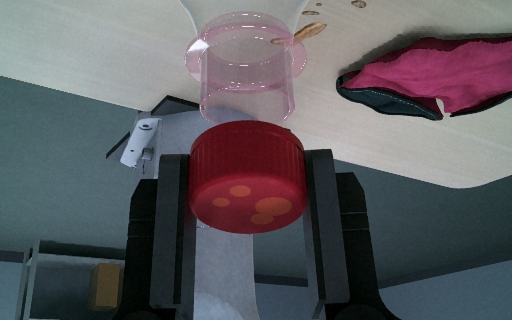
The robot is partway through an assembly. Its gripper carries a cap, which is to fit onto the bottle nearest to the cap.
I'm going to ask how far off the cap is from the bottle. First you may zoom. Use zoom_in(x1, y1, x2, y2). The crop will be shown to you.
zoom_in(200, 30, 430, 260)
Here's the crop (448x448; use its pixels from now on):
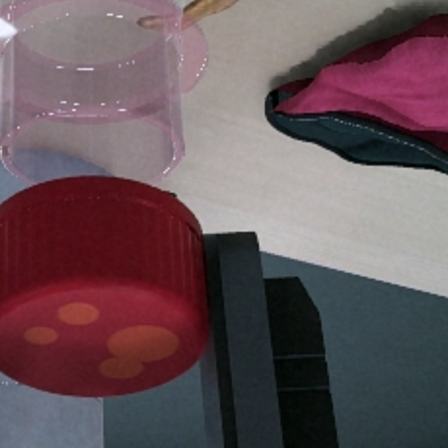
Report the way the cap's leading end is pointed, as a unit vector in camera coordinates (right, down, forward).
[-0.01, -0.82, 0.57]
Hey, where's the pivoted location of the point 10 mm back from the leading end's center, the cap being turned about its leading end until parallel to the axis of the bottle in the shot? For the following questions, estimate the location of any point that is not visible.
(92, 316)
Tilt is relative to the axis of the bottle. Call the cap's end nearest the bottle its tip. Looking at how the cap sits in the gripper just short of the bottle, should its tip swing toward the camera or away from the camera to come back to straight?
Its tip should swing 13° toward the camera.
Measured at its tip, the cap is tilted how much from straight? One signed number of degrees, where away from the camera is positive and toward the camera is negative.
+13°
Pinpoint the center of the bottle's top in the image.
(92, 156)
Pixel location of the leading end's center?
(92, 244)
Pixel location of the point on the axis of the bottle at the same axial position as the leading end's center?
(92, 234)
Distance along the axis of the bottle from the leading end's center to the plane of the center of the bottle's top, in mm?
11 mm
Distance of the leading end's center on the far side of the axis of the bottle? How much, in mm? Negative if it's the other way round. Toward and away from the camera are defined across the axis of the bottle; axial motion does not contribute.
3
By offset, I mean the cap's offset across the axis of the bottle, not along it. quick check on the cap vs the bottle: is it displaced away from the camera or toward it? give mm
away from the camera, 3 mm
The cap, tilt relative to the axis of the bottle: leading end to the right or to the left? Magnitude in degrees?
0 degrees
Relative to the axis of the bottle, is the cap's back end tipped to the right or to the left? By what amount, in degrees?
0 degrees
